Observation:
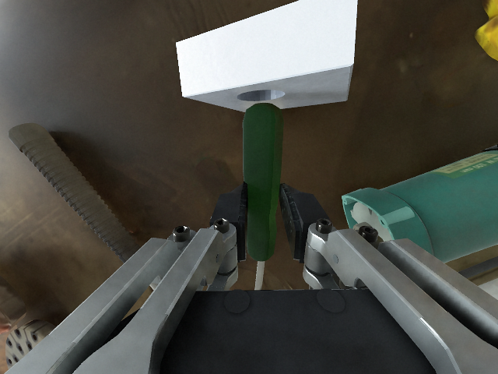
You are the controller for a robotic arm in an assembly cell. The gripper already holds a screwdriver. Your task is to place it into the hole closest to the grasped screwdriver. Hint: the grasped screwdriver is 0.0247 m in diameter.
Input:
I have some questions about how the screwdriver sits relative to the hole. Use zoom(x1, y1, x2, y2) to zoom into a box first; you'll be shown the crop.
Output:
zoom(140, 40, 360, 260)
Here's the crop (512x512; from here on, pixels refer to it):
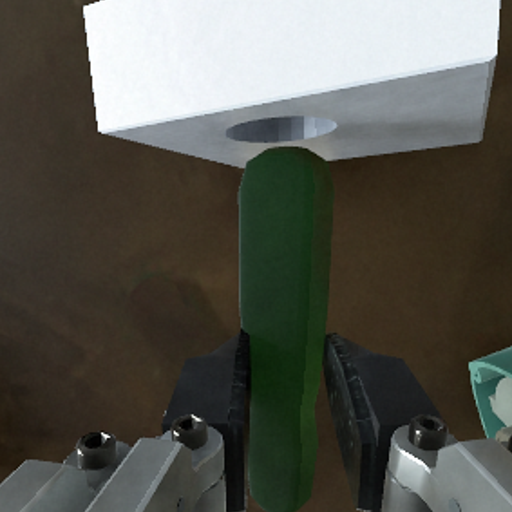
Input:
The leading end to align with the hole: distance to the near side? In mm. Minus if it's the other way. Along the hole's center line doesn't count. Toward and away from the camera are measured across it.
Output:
0.5
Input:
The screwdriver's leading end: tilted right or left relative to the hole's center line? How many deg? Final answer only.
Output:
right, 5°
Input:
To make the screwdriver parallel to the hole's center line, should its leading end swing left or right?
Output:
left
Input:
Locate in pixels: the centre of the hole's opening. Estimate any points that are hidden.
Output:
(279, 131)
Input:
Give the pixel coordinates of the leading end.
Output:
(288, 151)
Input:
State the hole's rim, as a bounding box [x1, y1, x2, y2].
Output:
[223, 116, 336, 142]
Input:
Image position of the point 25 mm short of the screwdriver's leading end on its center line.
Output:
(284, 251)
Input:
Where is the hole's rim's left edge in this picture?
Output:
(224, 135)
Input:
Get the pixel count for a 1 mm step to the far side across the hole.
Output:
0.9
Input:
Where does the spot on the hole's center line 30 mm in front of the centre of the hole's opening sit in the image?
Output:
(284, 252)
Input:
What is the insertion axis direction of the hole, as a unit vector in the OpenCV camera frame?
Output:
[-0.05, -0.97, -0.23]
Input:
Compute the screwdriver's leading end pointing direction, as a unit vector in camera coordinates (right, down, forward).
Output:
[0.03, -0.98, -0.18]
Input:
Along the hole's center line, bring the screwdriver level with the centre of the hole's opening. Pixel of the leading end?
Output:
(287, 130)
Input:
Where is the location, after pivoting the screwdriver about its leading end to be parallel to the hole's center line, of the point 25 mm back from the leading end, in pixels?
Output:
(291, 251)
